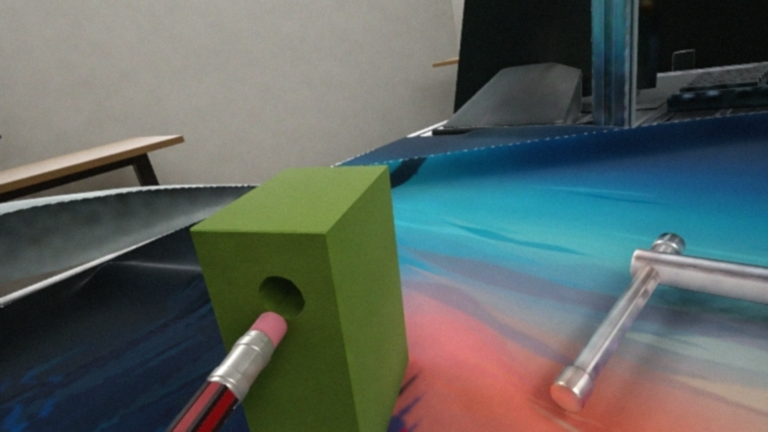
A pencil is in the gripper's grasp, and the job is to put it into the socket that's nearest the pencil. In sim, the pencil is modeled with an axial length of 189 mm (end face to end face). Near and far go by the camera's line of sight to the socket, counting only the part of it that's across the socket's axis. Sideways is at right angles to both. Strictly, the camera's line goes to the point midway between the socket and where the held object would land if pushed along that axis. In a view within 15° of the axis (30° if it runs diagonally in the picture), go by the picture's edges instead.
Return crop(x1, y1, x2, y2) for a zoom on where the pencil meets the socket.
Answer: crop(180, 220, 380, 420)
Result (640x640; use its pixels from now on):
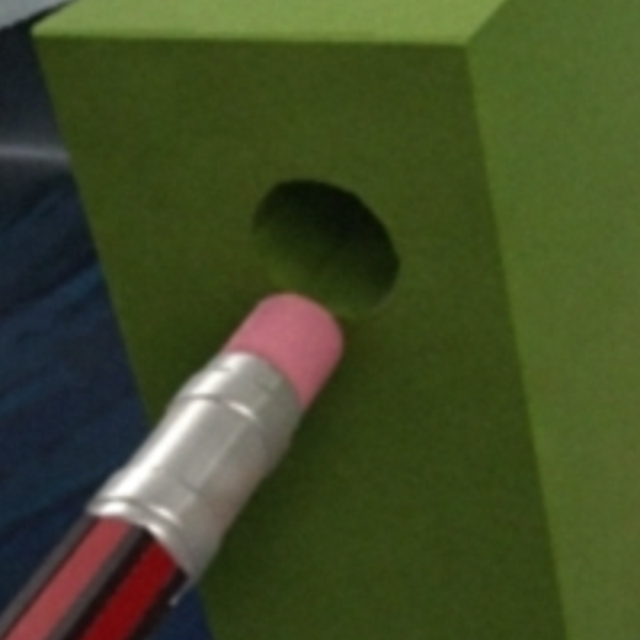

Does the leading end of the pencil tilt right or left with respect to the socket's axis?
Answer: Left

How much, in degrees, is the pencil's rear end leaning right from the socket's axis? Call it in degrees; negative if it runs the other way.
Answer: 2

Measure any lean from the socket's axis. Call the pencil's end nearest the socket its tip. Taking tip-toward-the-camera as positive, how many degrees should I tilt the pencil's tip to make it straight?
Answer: -2 degrees

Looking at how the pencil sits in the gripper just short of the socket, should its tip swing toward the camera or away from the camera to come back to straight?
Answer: Its tip should swing 2° away from the camera.

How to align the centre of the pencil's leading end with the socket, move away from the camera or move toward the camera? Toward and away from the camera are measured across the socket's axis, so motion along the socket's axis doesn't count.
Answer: Toward

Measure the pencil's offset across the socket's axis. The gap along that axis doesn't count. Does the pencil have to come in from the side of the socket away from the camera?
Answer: Yes

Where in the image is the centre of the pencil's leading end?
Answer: [302, 328]

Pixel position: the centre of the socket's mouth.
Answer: [324, 250]

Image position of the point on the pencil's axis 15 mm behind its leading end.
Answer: [191, 477]

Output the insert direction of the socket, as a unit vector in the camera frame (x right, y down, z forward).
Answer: [0.27, -0.39, 0.88]

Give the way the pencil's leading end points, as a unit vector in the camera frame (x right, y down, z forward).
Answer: [0.26, -0.43, 0.86]

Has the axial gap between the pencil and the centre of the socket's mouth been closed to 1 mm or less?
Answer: Yes

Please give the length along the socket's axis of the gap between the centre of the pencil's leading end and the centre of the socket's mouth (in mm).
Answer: 0.9

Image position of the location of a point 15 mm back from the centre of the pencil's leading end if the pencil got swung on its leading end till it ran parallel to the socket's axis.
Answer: [188, 467]

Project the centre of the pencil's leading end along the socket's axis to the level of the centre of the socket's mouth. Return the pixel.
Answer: [308, 321]
